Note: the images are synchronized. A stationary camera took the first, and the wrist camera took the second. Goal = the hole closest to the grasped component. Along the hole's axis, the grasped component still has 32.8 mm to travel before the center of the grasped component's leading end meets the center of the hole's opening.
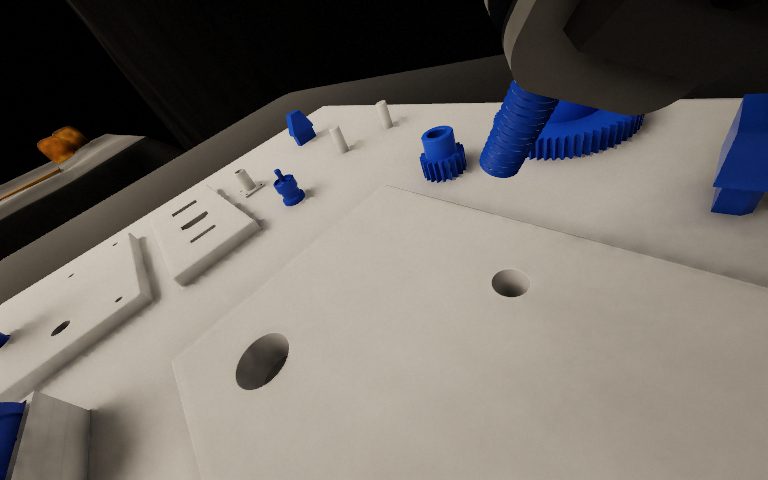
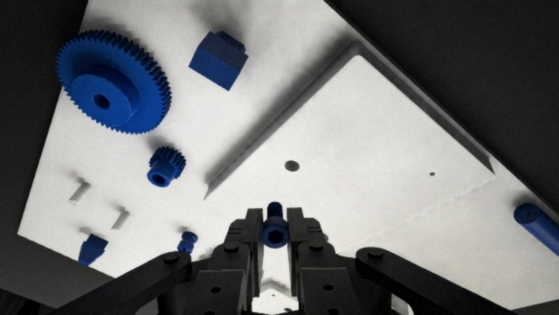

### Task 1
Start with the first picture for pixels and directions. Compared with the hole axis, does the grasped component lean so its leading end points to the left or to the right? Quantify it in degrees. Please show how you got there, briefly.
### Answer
Leading end at (498, 164)
10 mm back along its center line: (521, 119)
If it were straight, that would be at (494, 116)
The difference has a component of 26.8 px to the right
At about 6.27 px/mm, that's 26.8 / 6.27 = 4.3 mm
Its rear end leans asin(4.3 / 10) = 25° that way, so its leading end points to the left
=> 25° left
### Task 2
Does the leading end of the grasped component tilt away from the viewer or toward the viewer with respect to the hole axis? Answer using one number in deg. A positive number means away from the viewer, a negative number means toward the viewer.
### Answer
9
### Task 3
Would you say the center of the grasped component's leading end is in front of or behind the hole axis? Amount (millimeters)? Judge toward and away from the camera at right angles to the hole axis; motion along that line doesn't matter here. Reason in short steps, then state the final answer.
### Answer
The first picture: leading end at (498, 164), hole at (510, 282)
The second picture: leading end at (274, 208), hole at (291, 166)
Let g be the gap along the axis, d the offset away from the first picture's camera, and s the offset to the right in the first picture
s ≈ -0.3 mm
In the first picture it looks 23.5 mm out along the axis: 0.61 g + 0.79 d = 23.5
In the second picture it looks -4.3 mm across the axis (right is positive): -1.0 d - 0.04 s = -4.3
Solving: g = 32.9 mm, d = 4.3 mm
=> 4.3 mm behind
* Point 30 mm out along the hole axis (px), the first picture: (502, 188)
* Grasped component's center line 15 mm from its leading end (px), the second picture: (275, 222)
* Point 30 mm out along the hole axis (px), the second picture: (283, 205)
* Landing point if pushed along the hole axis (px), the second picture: (284, 165)
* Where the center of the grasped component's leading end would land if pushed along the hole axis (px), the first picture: (508, 269)
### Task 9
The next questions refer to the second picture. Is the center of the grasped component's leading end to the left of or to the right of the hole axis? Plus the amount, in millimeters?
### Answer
4.3 mm left
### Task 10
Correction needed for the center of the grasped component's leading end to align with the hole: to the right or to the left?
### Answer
Right
